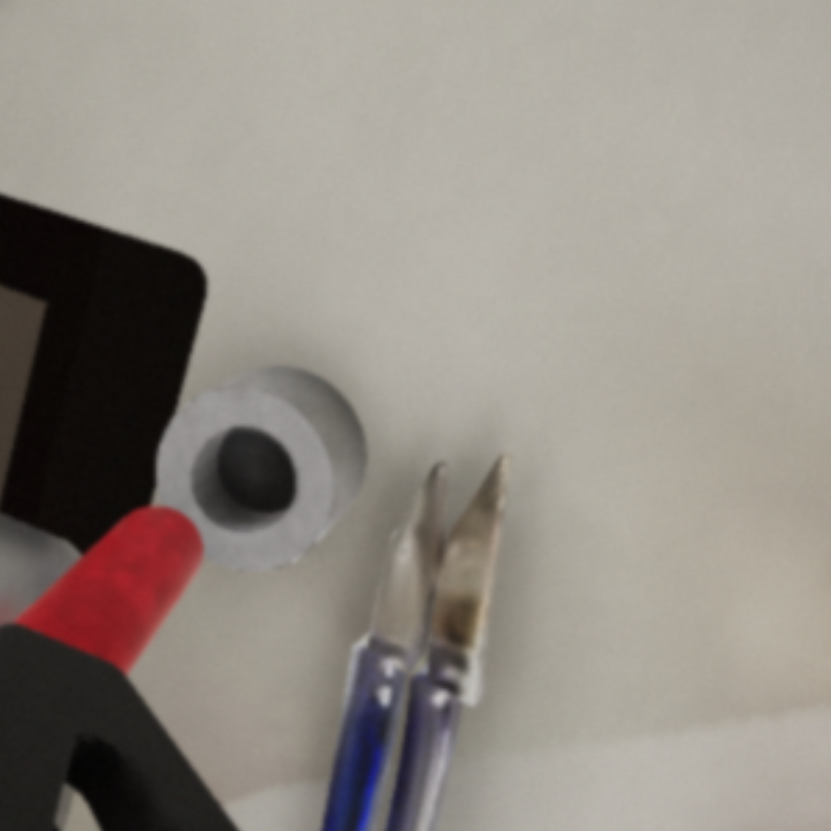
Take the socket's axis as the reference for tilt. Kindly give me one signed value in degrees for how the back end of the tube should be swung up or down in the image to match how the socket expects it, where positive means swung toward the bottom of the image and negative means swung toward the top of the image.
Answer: -4.0°
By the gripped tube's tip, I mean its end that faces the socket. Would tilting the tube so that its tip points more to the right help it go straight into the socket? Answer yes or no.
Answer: yes
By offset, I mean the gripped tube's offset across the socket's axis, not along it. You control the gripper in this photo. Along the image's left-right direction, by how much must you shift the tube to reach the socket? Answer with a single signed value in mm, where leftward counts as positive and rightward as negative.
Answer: -1 mm
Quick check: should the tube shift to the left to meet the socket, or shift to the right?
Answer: It should shift to the right.
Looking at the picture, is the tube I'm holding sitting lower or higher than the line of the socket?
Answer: lower
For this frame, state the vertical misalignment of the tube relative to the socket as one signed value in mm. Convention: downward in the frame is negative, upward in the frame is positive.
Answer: -2 mm
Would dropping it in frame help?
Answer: No
